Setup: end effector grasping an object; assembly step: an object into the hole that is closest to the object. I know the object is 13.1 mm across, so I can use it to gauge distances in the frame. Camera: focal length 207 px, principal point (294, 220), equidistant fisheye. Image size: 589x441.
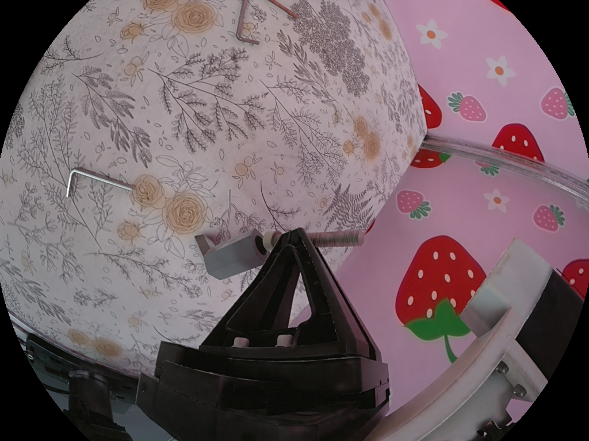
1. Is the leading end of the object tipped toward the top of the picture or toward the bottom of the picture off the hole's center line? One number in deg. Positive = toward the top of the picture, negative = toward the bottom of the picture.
15
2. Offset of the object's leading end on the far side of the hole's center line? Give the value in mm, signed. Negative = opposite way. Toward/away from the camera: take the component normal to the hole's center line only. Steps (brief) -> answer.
Leading end at (269, 240), hole at (261, 245)
Gap along the axis ≈ 10.7 mm
Pushed straight in, it lands at (255, 246)
Its miss has a component of 5.3 px nearer to the camera
Scale that way ≈ 0.61 px/mm
Offset = 5.3 / 0.61 = 8.7 mm
Answer: -8.7
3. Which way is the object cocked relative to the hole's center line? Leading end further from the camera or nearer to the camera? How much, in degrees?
25° further
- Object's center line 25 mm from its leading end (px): (300, 240)
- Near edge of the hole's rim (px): (256, 247)
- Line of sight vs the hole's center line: 66°
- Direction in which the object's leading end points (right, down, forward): [-0.79, 0.08, 0.60]
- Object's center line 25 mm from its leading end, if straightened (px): (303, 226)
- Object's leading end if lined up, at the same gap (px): (273, 239)
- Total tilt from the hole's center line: 29°
